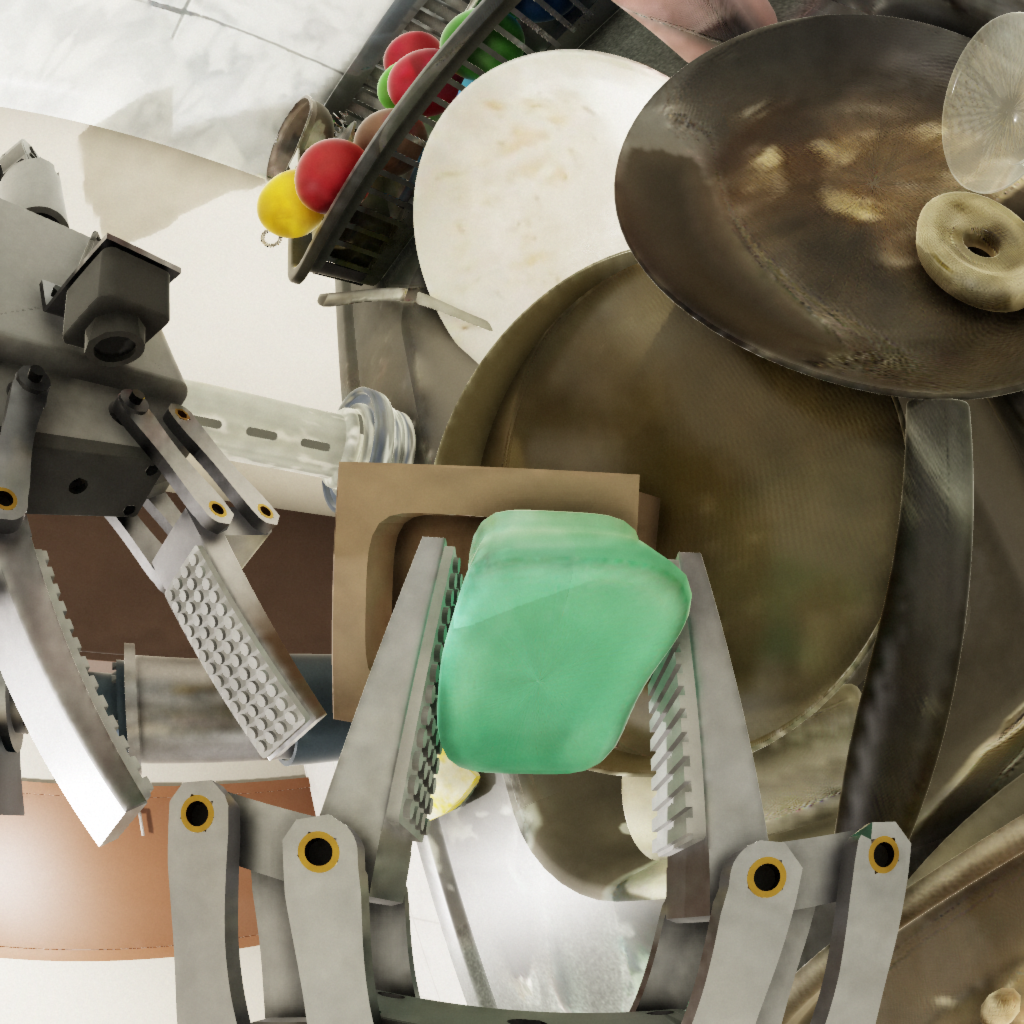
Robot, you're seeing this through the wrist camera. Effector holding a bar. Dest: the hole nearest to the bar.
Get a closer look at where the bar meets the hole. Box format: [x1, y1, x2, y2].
[230, 280, 820, 870]
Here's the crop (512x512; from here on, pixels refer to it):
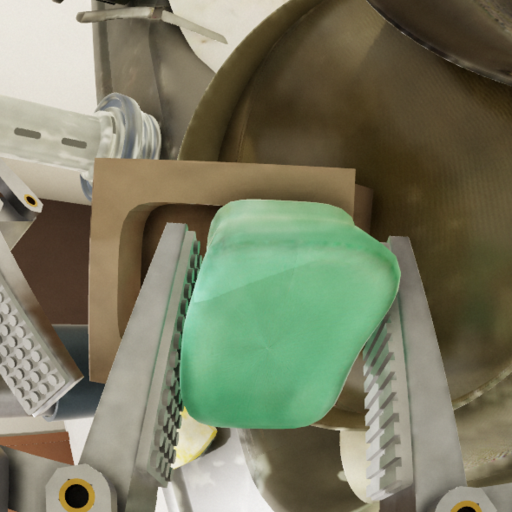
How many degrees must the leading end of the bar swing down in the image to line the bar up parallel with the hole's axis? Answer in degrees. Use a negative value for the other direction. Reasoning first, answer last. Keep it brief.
Leading end at (279, 284)
30 mm back along its center line: (280, 323)
If it were straight, that would be at (278, 308)
The difference has a component of 15.7 px down in the image
At about 4.59 px/mm, that's 15.7 / 4.59 = 3.4 mm
Its rear end leans asin(3.4 / 30) = 7° that way, so its leading end points up in the image
Answer: 7
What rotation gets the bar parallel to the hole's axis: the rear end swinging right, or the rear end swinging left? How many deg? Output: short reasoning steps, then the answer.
Leading end at (279, 284)
30 mm back along its center line: (280, 323)
If it were straight, that would be at (278, 308)
The difference has a component of 1.8 px right
At about 4.77 px/mm, that's 1.8 / 4.77 = 0.4 mm
Its rear end leans asin(0.4 / 30) = 1° that way, so its leading end points left
Answer: 1° left
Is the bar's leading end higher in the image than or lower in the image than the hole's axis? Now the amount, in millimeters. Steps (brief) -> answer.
Leading end at (279, 284), hole at (184, 285)
Gap along the axis ≈ 3.7 mm
Pushed straight in, it lands at (279, 282)
Its miss has a component of 4.2 px up in the image
Scale that way ≈ 3.43 px/mm
Offset = 4.2 / 3.43 = 1.2 mm
Answer: 1.2 mm higher
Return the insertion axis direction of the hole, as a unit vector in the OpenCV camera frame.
[0.08, 0.02, 1.00]
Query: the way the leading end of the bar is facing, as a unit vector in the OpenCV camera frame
[0.07, -0.09, 0.99]
